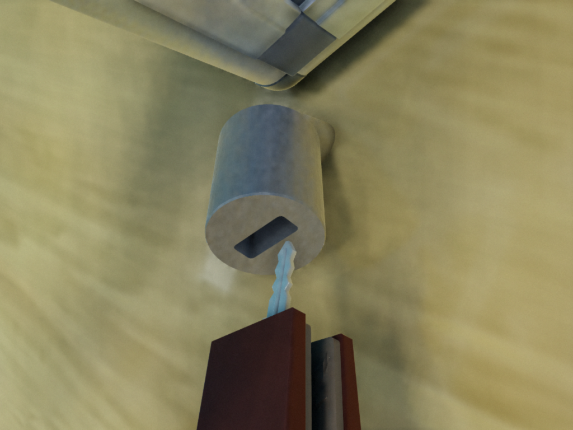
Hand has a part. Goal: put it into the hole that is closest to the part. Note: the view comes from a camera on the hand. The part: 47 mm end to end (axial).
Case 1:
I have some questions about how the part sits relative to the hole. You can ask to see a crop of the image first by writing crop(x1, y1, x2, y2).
crop(190, 140, 430, 380)
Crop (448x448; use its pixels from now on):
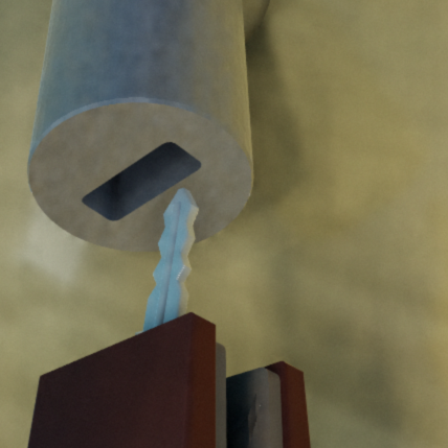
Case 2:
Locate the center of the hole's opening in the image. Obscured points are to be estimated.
x=140, y=183
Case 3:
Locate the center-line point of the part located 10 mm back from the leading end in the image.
x=173, y=264
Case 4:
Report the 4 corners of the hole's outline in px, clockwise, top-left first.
x=78, y=200, x=169, y=139, x=205, y=165, x=113, y=223
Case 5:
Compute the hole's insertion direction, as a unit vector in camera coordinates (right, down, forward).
[0.00, -0.71, 0.70]
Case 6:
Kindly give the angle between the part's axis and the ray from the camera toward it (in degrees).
62
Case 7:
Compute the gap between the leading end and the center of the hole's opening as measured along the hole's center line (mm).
8.7
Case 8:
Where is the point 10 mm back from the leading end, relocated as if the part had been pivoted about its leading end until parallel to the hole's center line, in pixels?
x=184, y=254
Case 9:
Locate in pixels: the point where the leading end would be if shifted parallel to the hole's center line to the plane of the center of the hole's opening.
x=184, y=139
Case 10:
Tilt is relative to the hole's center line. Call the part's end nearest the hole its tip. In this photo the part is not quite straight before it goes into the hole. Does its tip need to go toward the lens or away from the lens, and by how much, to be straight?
Away from the lens, 13°
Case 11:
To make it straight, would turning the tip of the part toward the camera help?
No
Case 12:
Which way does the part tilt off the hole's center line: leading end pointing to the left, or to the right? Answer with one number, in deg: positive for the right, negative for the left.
7
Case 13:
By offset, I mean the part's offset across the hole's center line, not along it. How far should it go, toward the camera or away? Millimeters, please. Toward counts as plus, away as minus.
-8.6 mm
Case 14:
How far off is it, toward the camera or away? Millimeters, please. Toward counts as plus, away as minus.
+8.6 mm
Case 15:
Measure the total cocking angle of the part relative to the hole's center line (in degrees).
15
